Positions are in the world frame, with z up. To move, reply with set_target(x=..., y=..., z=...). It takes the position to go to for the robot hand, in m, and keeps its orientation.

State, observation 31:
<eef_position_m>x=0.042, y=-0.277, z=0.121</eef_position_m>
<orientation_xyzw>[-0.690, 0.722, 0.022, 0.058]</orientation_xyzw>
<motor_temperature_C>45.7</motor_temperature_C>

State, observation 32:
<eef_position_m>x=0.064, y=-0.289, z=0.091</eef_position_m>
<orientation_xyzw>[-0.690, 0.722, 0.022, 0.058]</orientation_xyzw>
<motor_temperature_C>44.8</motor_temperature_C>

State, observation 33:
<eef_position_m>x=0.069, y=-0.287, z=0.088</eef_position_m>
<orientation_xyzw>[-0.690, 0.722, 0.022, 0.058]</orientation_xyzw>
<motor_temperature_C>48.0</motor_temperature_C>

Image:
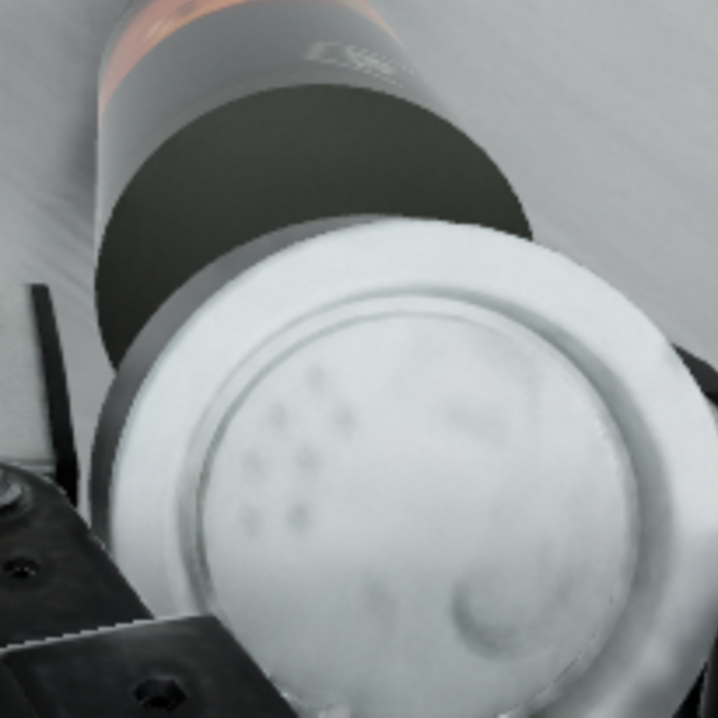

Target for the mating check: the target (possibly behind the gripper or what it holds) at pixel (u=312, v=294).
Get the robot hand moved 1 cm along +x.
set_target(x=0.079, y=-0.287, z=0.088)
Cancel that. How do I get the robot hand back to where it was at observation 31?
set_target(x=0.042, y=-0.277, z=0.121)
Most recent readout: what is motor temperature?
48.0 C
